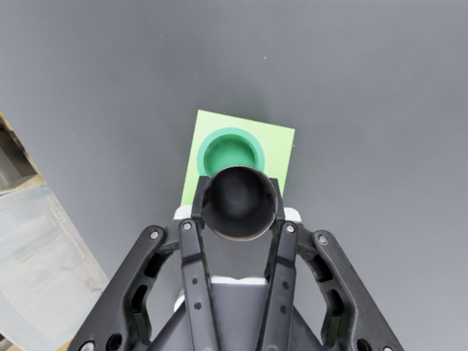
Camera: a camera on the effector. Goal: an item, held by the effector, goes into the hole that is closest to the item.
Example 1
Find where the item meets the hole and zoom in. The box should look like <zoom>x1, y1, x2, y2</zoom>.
<zoom>130, 60, 350, 280</zoom>
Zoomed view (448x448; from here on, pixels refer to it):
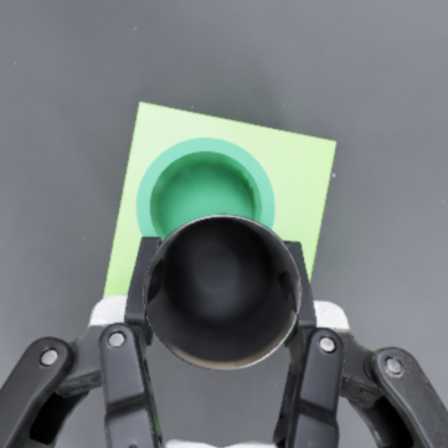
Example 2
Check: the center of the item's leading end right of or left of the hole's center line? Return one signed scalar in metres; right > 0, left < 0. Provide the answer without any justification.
0.005
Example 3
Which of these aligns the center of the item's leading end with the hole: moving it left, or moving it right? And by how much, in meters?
left, 0.005 m
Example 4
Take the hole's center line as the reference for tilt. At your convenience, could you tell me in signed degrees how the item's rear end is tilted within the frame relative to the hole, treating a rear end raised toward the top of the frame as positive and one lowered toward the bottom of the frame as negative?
-3.4°
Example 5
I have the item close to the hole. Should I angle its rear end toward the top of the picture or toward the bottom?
Top
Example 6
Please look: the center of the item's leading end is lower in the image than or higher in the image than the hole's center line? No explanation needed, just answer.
lower
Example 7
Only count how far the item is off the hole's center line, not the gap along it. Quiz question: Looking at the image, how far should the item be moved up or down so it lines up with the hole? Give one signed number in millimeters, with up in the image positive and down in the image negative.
+30 mm
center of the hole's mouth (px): (206, 207)
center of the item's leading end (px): (216, 266)
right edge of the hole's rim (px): (261, 207)
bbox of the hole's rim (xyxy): [150, 151, 261, 263]
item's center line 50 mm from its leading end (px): (222, 291)
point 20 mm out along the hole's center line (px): (207, 204)
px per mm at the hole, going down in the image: 2.0
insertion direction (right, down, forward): [-0.04, -0.01, 1.00]
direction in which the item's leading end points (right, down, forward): [-0.03, -0.07, 1.00]
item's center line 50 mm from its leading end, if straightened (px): (224, 283)
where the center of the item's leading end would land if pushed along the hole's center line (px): (216, 266)
